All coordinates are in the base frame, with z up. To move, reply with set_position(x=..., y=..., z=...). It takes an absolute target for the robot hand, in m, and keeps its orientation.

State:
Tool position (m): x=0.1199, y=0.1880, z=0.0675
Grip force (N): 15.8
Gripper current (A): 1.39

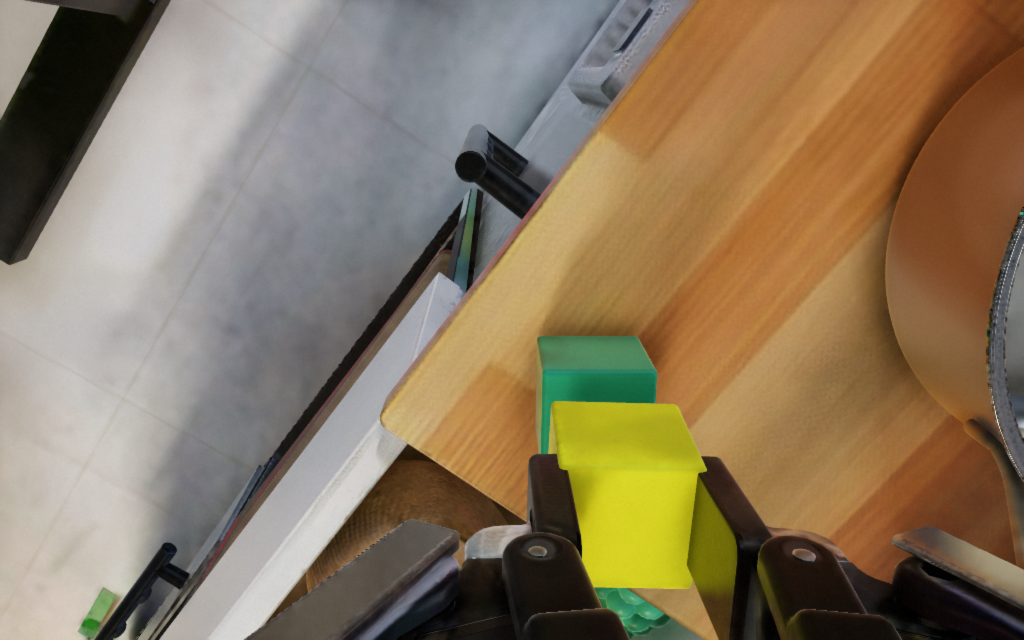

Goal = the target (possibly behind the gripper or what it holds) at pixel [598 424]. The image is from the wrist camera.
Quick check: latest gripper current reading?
1.39 A
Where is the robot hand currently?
x=0.1199, y=0.1880, z=0.0675
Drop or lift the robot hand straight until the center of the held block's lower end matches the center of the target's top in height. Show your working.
Now at x=0.1199, y=0.1880, z=0.0675
Move by x=0.0000, y=0.0000, z=-0.0179
x: 0.1199 + 0.0000 = 0.1199
y: 0.1880 + 0.0000 = 0.1880
z: 0.0675 - 0.0179 = 0.0496
Answer: set_position(x=0.1199, y=0.1880, z=0.0496)
